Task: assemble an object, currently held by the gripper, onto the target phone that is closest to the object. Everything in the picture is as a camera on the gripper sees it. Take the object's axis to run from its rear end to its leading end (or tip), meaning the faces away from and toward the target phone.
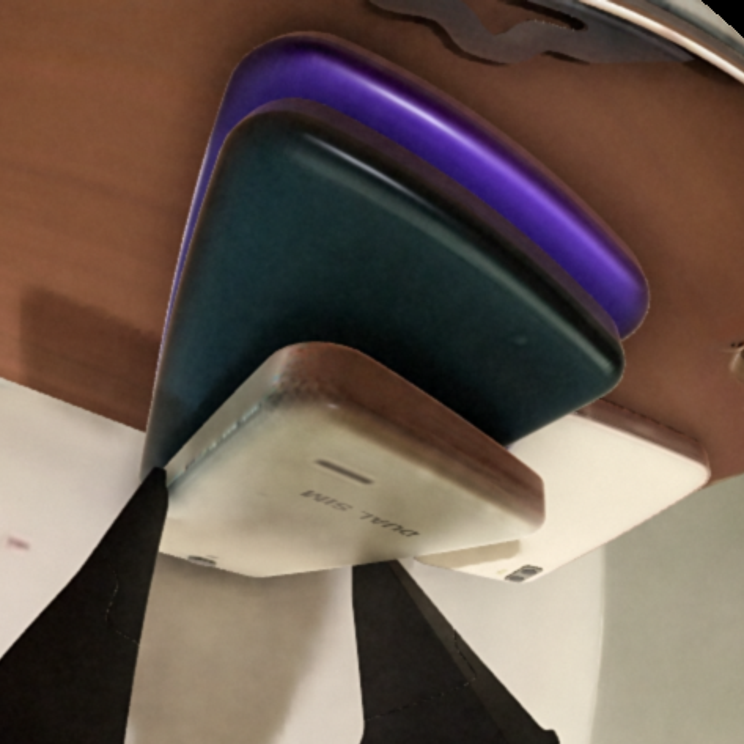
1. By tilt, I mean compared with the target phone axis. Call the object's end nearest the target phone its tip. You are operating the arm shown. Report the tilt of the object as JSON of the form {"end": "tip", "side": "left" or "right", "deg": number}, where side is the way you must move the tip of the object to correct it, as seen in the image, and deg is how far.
{"end": "tip", "side": "right", "deg": 5}
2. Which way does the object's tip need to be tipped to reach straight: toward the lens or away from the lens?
Away from the lens, by 3°.
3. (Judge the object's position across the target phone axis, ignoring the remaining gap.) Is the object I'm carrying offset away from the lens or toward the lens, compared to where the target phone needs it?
It's offset away from the lens.
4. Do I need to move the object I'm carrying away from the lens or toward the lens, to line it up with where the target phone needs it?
I need to move it toward the lens.
